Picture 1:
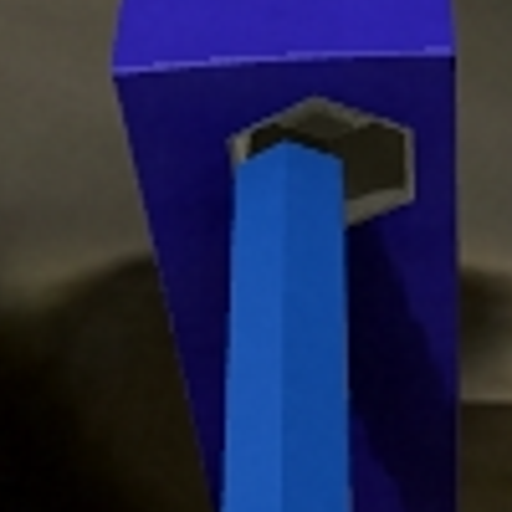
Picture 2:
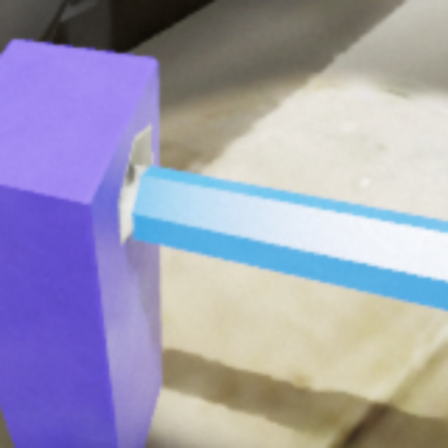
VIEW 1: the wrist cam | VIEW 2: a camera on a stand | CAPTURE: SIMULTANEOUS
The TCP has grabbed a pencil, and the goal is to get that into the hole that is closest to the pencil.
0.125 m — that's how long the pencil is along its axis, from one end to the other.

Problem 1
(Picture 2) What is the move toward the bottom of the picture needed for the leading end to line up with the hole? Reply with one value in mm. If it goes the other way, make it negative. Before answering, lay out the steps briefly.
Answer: Leading end at [142, 201], hole at [136, 182]
Gap along the axis ≈ 1.4 mm
Pushed straight in, it lands at [131, 199]
Its miss has a component of 17.5 px toward the bottom of the picture
Scale that way ≈ 8.03 px/mm
Offset = 17.5 / 8.03 = 2.2 mm
So: -2.2
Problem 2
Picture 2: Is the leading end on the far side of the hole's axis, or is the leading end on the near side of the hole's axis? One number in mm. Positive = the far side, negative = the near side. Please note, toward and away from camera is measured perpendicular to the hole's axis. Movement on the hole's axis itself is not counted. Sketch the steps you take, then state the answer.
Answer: Picture 2: leading end at [142, 201], hole at [136, 182]
Picture 1: leading end at [290, 183], hole at [322, 167]
Let g be the gap along the axis, d the offset away from picture 2's camera, and s the offset downward in picture 2
s ≈ 2.2 mm
In picture 2 it looks 1.1 mm out along the axis: 0.98 g + 0.22 d = 1.1
In picture 1 it looks -2.5 mm across the axis (right is positive): 0.72 d - 0.7 s = -2.5
Solving: g = 1.4 mm, d = -1.3 mm
So: -1.3
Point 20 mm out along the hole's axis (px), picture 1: [322, 331]
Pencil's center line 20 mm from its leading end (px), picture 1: [289, 348]
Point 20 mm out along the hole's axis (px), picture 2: [303, 217]
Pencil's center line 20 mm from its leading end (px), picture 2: [314, 237]
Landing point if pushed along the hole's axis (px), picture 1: [291, 173]
